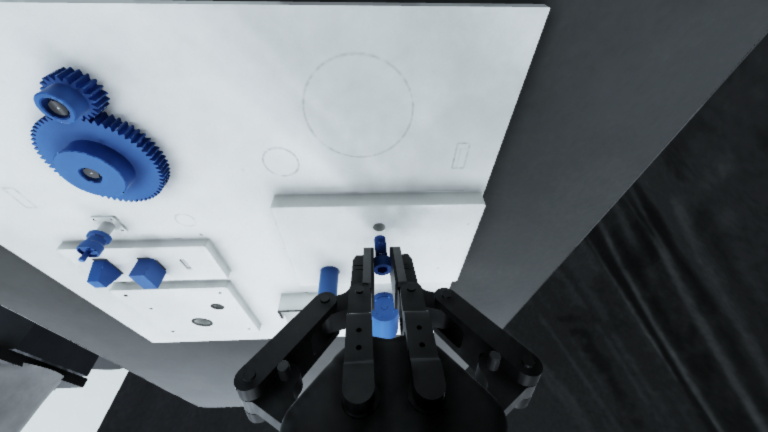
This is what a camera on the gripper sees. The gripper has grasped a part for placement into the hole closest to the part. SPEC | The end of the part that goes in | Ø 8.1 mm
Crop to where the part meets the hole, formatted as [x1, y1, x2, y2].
[320, 180, 420, 280]
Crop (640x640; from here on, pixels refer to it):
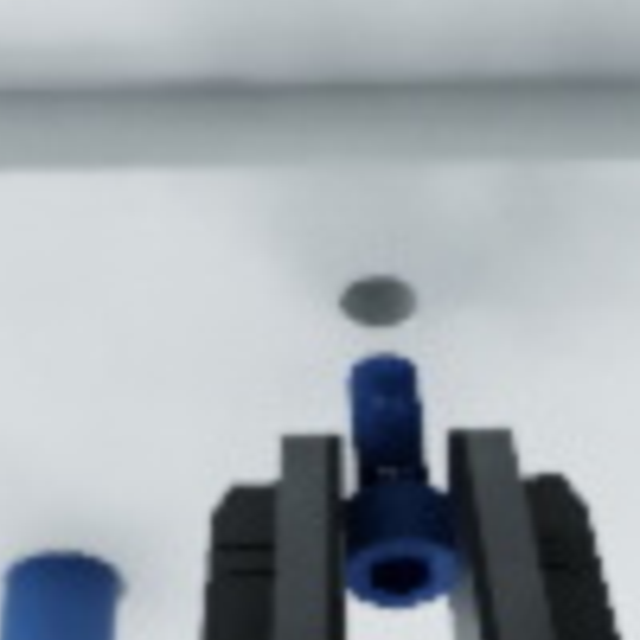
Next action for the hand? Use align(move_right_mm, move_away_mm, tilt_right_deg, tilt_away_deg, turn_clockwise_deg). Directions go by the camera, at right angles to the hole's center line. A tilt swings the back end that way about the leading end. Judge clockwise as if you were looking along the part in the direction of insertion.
align(-0.1, -3.8, -3, 3, 0)
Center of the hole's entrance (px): [379, 303]
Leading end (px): [382, 374]
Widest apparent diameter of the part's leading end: 71 px
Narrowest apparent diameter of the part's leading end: 47 px
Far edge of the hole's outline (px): [380, 327]
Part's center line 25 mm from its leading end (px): [399, 550]
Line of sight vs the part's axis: 49°
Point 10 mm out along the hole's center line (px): [381, 370]
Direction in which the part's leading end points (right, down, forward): [-0.08, -0.69, 0.72]
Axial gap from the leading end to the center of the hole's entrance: 7.5 mm
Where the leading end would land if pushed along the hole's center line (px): [380, 323]
